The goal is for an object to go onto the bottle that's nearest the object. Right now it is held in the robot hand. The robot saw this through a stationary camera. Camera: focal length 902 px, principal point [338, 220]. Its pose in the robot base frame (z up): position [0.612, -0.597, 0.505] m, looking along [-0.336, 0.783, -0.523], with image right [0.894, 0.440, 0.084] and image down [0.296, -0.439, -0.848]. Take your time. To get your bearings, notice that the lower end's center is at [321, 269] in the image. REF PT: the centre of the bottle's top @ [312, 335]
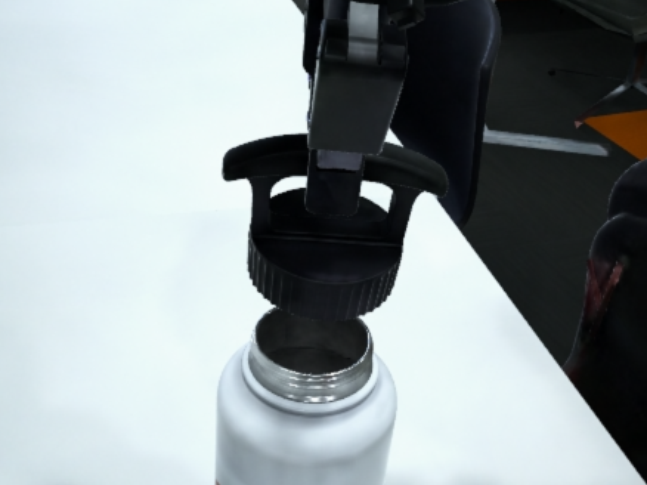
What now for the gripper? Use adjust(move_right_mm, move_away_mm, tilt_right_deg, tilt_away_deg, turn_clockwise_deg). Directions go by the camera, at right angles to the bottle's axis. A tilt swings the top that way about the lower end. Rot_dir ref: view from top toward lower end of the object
adjust(-1.2, -0.6, -3, 6, 0)
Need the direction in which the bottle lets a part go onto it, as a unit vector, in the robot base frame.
[0.00, 0.00, -1.00]
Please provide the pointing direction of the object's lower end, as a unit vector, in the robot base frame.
[-0.08, 0.07, -0.99]
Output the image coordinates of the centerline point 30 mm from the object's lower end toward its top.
[329, 218]
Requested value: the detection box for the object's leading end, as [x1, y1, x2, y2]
[247, 224, 394, 321]
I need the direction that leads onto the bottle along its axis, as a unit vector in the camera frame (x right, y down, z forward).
[-0.08, 0.85, 0.52]
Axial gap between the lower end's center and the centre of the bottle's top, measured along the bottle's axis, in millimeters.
38 mm
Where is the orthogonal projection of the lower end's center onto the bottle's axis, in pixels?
[318, 270]
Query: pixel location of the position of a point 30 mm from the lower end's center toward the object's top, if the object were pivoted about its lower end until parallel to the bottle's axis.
[326, 213]
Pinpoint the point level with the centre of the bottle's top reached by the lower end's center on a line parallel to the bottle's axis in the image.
[315, 335]
